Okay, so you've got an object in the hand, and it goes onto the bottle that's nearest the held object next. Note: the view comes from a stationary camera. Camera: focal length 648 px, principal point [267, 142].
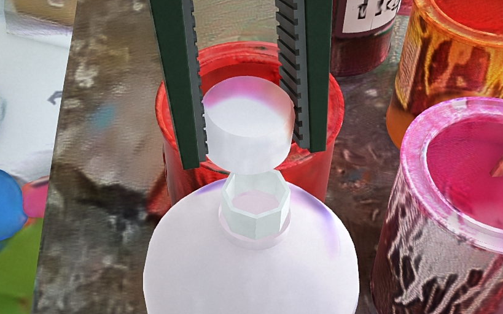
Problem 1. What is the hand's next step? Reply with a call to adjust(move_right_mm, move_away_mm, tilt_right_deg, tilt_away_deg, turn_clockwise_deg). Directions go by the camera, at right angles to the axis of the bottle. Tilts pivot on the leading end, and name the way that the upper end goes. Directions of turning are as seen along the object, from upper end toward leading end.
adjust(3.5, -4.7, -2, 4, 0)
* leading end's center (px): [245, 139]
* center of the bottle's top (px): [255, 190]
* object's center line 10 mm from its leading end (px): [247, 118]
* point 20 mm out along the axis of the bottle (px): [257, 149]
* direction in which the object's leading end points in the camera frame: [-0.07, 0.61, 0.79]
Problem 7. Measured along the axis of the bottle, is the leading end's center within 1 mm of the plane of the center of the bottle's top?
no
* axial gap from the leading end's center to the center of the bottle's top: 19.3 mm
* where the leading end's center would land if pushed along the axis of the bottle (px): [245, 178]
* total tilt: 4 degrees
